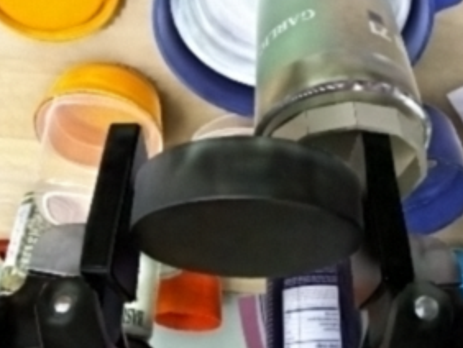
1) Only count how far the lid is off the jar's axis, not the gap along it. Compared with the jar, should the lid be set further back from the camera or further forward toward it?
Further back
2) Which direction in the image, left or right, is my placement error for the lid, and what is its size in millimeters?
Left, 23.9 mm
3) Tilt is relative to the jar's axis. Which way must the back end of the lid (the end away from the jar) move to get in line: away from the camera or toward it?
Toward it
